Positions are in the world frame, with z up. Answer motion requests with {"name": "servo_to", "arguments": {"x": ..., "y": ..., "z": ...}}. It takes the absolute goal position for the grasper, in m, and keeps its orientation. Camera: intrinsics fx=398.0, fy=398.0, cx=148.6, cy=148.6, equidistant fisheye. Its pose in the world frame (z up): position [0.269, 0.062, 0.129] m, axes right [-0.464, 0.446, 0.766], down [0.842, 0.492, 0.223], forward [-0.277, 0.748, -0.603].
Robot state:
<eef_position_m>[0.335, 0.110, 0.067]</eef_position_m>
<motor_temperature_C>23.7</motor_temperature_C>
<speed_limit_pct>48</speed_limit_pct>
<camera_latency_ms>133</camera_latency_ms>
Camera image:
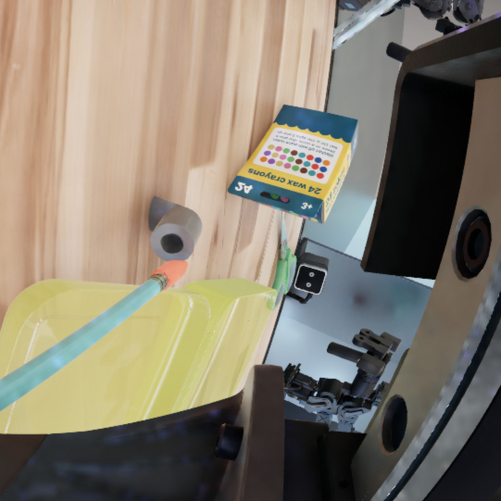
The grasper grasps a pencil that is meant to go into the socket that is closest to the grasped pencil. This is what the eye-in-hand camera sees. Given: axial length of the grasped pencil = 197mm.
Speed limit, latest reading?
48%
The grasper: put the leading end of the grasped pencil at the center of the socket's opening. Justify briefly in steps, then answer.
Now at [0.335, 0.110, 0.067]
Move by [-0.008, -0.002, -0.009]
x: 0.335 - 0.008 = 0.327
y: 0.110 - 0.002 = 0.108
z: 0.067 - 0.009 = 0.058
Final answer: {"name": "servo_to", "arguments": {"x": 0.327, "y": 0.108, "z": 0.058}}
